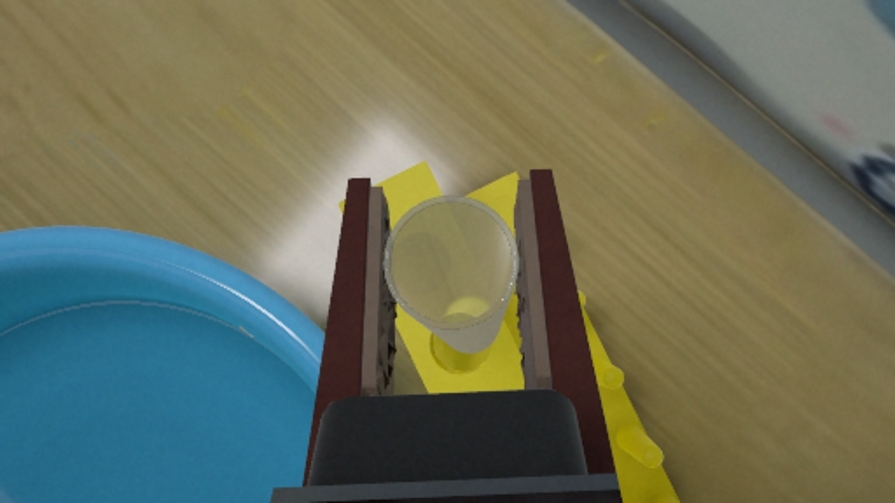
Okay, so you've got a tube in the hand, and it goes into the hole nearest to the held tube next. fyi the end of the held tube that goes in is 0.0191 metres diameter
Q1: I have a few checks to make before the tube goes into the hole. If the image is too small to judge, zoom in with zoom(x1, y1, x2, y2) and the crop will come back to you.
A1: zoom(380, 220, 560, 400)
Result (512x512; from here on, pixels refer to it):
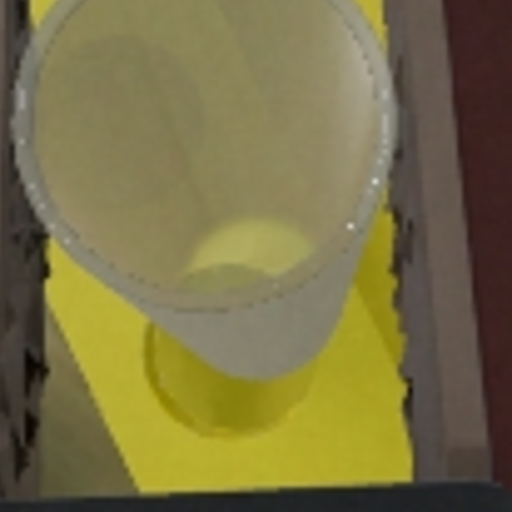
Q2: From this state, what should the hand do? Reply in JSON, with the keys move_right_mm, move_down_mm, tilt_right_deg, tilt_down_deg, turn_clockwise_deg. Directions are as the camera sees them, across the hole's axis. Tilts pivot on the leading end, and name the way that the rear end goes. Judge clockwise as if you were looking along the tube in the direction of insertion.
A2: {"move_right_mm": -4.1, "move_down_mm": 6.5, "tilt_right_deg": -1, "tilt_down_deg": 2, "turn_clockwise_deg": 0}
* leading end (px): (259, 298)
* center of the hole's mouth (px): (229, 351)
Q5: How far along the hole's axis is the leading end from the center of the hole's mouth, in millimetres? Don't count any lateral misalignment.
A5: Can't tell exactly from nearly end-on: about 7 to 44 mm. A side view would help.
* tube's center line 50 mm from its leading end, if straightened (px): (246, 297)
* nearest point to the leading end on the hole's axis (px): (224, 353)
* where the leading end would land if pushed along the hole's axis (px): (262, 298)
